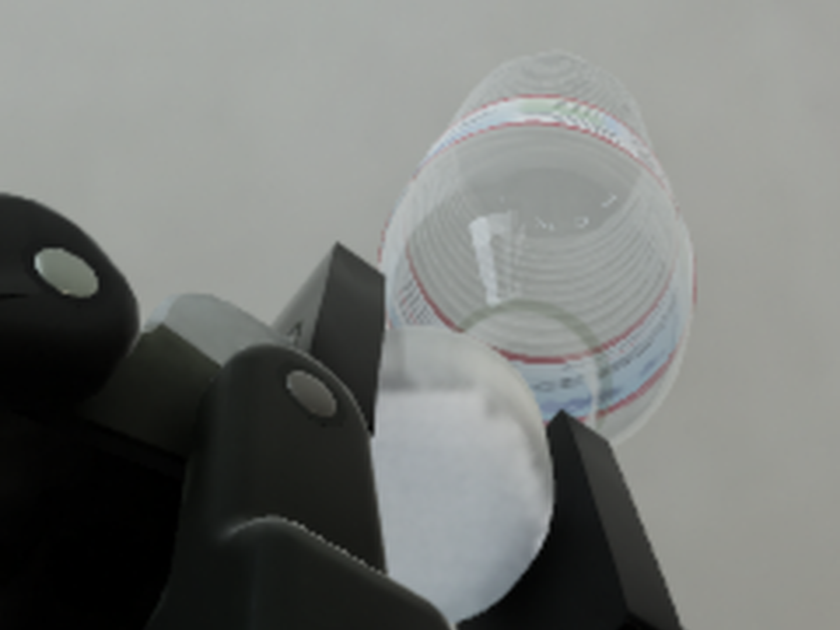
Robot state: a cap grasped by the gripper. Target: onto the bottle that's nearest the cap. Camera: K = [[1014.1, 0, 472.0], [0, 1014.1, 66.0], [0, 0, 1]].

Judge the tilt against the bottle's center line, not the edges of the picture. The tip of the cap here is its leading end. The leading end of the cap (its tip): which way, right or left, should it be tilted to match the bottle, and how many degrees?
Right, 9.0°

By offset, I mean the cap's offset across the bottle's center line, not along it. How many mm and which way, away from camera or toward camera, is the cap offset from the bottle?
13 mm toward the camera.

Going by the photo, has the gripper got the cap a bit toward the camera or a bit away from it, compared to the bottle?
A bit toward the camera, 13 mm.

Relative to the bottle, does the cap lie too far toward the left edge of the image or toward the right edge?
It lies too far toward the left edge.

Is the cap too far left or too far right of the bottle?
left
